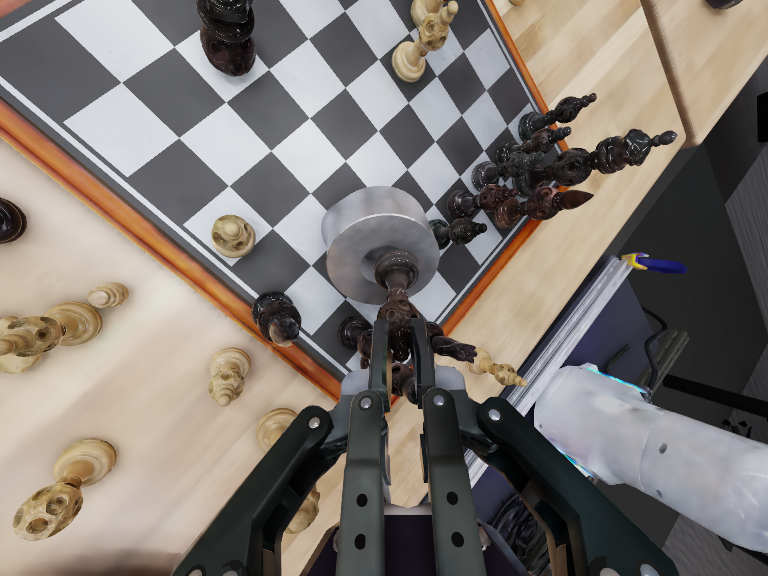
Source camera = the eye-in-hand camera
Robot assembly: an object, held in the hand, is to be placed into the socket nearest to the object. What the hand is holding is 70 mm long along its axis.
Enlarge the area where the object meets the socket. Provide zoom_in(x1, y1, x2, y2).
zoom_in(290, 190, 480, 380)
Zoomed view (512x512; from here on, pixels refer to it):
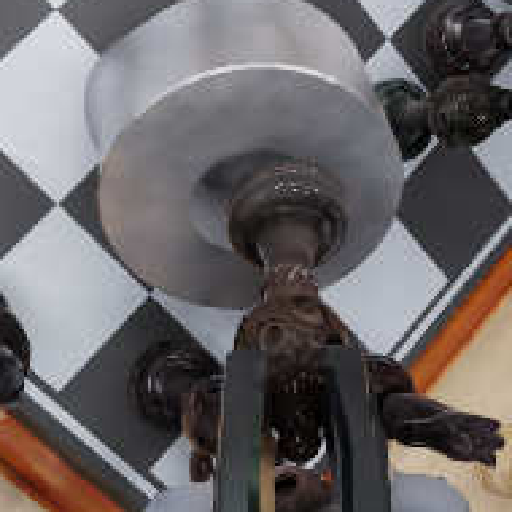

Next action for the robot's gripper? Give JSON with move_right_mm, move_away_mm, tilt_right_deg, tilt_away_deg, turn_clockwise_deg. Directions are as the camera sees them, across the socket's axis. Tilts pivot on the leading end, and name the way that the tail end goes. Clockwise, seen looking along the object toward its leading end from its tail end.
{"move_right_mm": -7.7, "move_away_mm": 1.2, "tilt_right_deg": 6, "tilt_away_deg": 0, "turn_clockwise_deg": 0}

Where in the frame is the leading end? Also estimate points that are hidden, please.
(287, 206)

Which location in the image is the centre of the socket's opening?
(253, 203)

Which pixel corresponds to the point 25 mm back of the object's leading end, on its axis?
(291, 280)

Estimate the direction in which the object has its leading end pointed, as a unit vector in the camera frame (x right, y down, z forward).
[-0.01, -0.68, 0.73]

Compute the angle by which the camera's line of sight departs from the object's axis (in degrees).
39

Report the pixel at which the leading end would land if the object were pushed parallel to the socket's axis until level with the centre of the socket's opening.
(283, 192)

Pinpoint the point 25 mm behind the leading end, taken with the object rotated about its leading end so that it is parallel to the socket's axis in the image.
(303, 278)
